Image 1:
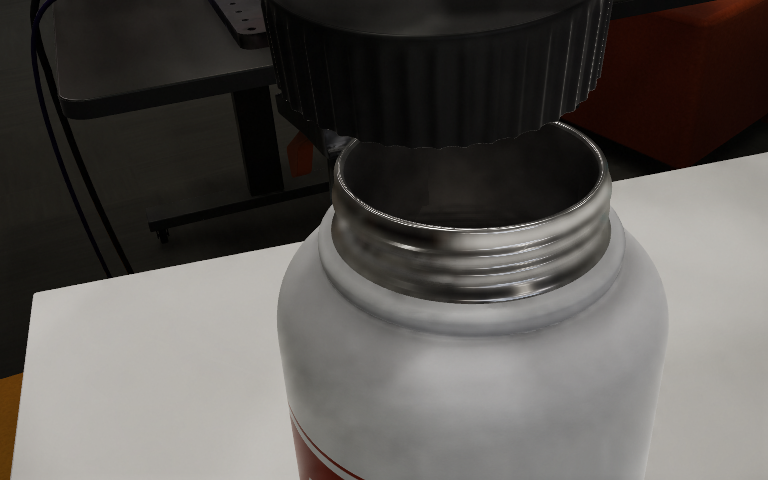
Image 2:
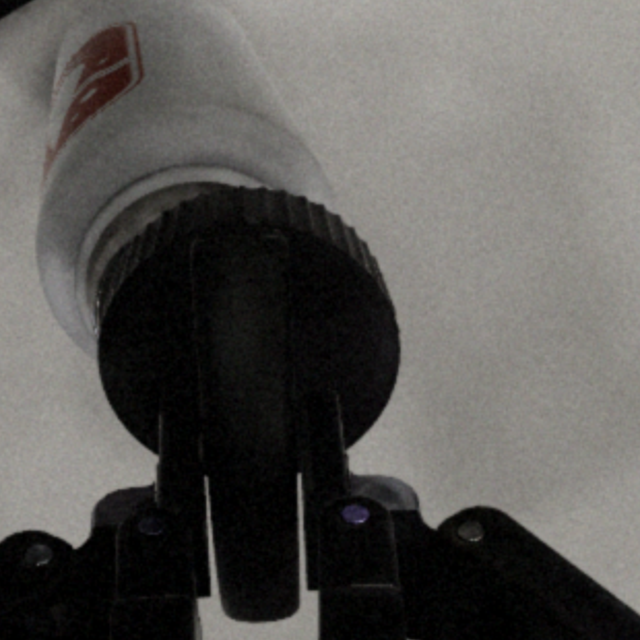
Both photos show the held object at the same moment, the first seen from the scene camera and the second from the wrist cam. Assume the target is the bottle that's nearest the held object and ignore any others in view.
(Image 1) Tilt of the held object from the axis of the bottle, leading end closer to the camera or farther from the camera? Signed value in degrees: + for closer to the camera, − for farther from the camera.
-7
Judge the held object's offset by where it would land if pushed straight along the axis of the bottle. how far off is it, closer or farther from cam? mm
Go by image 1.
farther, 11 mm
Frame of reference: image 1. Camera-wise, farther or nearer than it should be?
Farther
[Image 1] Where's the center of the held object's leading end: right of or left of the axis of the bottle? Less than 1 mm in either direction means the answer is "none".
Left
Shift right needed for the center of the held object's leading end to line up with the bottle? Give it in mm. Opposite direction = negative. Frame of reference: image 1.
+7
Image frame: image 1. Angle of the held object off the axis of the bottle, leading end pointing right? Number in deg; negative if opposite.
0
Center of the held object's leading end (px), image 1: [436, 61]
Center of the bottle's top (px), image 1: [469, 159]
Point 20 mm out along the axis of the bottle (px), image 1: [469, 69]
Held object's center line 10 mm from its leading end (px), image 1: [435, 16]
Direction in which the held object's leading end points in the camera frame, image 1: [0.06, 0.77, 0.64]
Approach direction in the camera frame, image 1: [0.05, 0.84, 0.54]
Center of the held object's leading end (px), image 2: [247, 314]
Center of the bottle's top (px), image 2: [202, 312]
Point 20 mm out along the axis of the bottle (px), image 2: [210, 351]
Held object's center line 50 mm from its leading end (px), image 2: [251, 437]
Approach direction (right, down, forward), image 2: [-0.12, -0.49, 0.86]
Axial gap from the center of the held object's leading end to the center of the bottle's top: 18 mm
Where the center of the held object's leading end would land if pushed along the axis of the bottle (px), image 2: [238, 281]
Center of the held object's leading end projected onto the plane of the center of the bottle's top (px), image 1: [437, 137]
